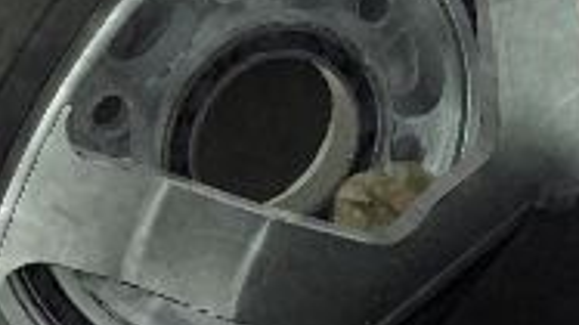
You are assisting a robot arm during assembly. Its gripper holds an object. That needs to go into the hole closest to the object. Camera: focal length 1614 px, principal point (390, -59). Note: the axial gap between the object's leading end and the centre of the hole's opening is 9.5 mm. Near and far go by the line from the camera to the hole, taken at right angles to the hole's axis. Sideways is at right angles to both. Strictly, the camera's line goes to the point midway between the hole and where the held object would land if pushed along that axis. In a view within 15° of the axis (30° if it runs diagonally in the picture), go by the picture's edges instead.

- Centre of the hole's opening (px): (277, 141)
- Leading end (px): (365, 204)
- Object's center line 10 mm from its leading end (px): (423, 248)
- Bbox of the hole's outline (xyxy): [196, 57, 354, 224]
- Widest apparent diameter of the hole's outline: 175 px
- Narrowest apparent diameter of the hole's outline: 147 px
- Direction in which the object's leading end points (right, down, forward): [-0.47, -0.20, 0.86]
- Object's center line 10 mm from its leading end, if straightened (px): (426, 249)
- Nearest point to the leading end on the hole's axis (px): (327, 177)
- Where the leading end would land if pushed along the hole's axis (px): (314, 167)

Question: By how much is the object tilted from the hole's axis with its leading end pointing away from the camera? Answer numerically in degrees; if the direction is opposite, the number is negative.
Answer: 1

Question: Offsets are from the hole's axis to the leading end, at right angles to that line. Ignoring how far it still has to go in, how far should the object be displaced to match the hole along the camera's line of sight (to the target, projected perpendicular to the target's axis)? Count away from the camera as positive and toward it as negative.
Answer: -5 mm
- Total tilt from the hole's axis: 1 degree
